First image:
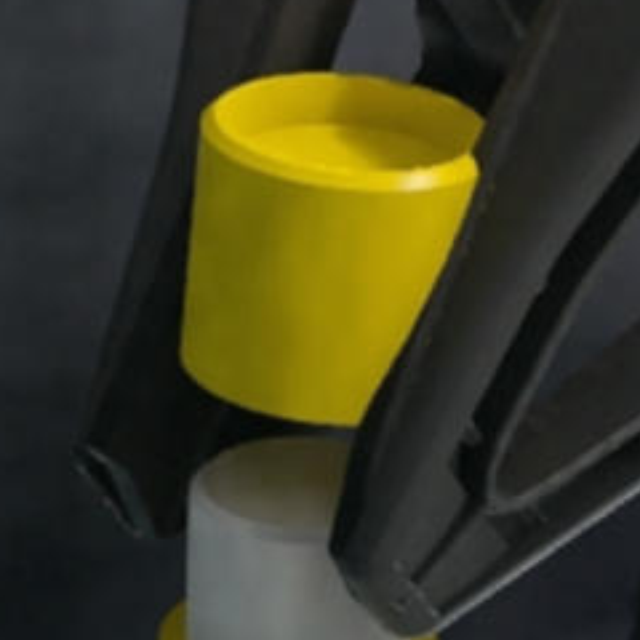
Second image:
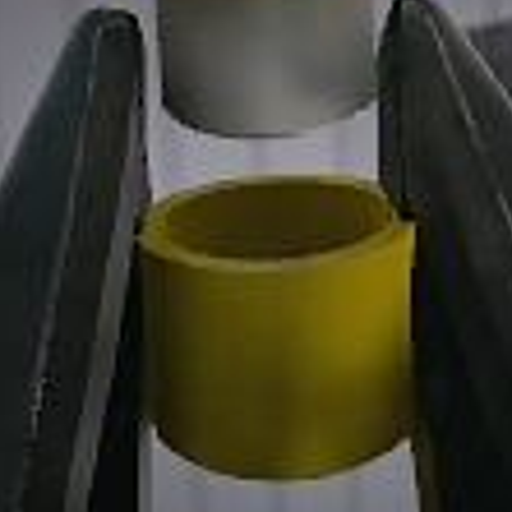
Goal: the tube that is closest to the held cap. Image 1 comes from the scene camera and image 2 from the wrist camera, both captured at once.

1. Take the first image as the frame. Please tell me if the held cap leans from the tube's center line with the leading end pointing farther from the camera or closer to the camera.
Closer
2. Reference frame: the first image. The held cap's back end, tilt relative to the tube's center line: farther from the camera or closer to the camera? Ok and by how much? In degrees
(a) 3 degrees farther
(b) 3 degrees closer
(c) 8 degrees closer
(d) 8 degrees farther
a
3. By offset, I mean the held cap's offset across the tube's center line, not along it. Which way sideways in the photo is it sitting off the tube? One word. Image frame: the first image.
right
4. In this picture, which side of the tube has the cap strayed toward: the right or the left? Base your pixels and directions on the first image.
It has strayed toward the right.
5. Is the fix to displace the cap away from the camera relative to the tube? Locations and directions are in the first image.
No
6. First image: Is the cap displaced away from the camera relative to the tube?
Yes
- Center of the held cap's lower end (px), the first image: [328, 364]
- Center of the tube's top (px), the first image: [302, 481]
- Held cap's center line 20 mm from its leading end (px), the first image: [349, 149]
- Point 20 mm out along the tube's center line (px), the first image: [309, 273]
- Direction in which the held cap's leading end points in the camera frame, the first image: [-0.10, 0.93, 0.36]
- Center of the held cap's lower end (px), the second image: [275, 217]
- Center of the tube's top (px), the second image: [269, 106]
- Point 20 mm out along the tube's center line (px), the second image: [278, 290]
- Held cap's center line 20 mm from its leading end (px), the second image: [287, 397]
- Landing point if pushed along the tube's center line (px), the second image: [270, 117]
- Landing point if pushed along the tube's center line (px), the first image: [325, 470]
